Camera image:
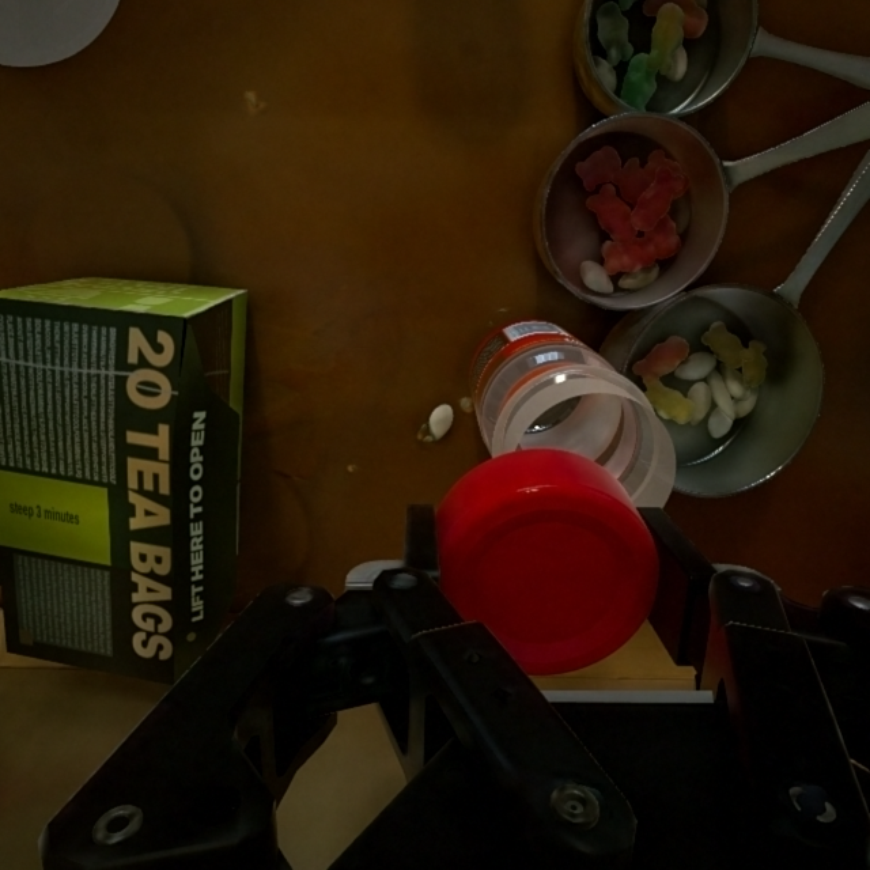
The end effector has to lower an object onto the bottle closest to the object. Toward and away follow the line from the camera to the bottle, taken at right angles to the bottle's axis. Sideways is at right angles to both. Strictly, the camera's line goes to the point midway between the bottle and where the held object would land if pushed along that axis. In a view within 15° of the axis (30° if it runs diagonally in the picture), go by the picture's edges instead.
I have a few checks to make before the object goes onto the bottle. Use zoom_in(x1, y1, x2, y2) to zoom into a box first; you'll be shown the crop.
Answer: zoom_in(200, 230, 730, 760)
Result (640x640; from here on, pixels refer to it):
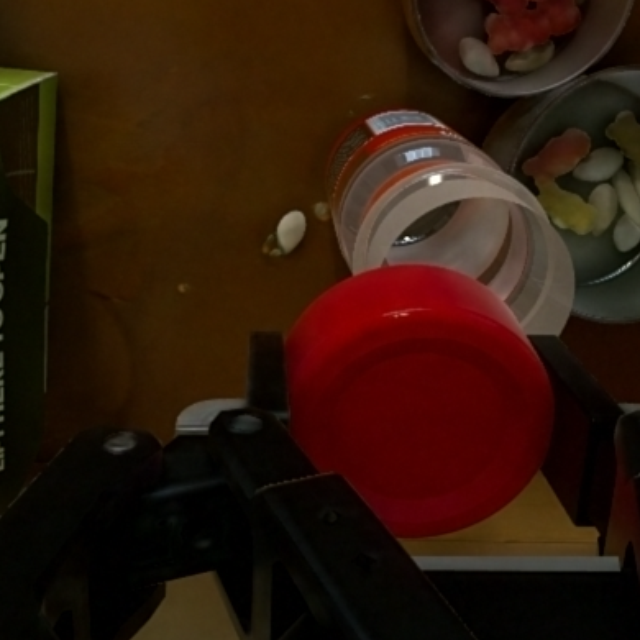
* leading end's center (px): [402, 378]
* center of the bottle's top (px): [456, 268]
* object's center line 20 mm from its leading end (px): [419, 434]
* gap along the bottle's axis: 35.5 mm
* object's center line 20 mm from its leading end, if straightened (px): [419, 427]
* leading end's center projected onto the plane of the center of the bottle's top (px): [381, 314]
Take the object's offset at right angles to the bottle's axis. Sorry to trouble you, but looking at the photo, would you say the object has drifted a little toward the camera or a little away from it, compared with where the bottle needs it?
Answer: away
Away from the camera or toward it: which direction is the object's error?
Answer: Away from the camera.
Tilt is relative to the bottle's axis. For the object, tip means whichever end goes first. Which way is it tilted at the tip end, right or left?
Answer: right
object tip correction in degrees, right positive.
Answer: -2
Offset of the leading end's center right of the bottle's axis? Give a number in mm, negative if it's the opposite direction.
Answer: -22.0
